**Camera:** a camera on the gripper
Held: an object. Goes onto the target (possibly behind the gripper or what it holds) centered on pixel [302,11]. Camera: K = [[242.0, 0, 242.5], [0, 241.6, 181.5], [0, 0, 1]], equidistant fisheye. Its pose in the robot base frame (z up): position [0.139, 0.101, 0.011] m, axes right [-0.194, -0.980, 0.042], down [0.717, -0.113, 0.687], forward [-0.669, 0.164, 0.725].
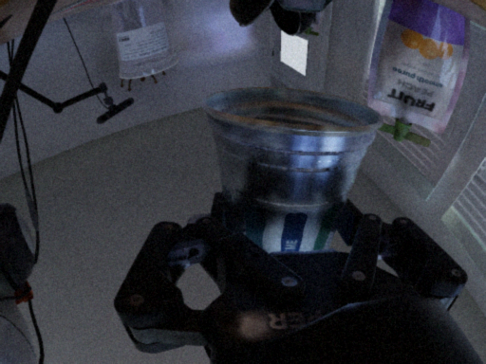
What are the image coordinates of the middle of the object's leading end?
[293, 99]

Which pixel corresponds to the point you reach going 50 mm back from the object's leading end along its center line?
[285, 181]

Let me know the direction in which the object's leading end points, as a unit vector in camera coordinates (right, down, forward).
[0.02, -0.86, -0.51]

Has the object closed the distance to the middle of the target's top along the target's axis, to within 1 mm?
No

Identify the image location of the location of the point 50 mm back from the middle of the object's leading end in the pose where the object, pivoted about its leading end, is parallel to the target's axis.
[286, 168]

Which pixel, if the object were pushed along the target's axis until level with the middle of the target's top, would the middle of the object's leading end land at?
[298, 10]

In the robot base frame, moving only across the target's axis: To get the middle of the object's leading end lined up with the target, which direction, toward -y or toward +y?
-y

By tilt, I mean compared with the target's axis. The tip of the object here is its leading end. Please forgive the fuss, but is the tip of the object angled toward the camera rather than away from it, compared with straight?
No

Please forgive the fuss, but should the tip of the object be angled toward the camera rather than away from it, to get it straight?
Yes

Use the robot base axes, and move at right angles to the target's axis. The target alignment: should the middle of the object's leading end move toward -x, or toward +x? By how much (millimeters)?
Unclear from this view: somewhere between 11 mm -x and 9 mm +x. I'd look again from closer, or from another side.

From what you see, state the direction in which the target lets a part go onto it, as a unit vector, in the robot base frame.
[0.00, 0.00, -1.00]

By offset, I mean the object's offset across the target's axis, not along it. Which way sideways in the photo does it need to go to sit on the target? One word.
right

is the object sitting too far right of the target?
no

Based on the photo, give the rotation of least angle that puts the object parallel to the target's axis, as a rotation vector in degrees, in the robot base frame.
[0, -16, 0]

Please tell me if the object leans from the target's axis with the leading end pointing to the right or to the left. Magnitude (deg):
Left, 0.1°

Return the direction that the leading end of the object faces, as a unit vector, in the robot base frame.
[-0.28, 0.00, -0.96]
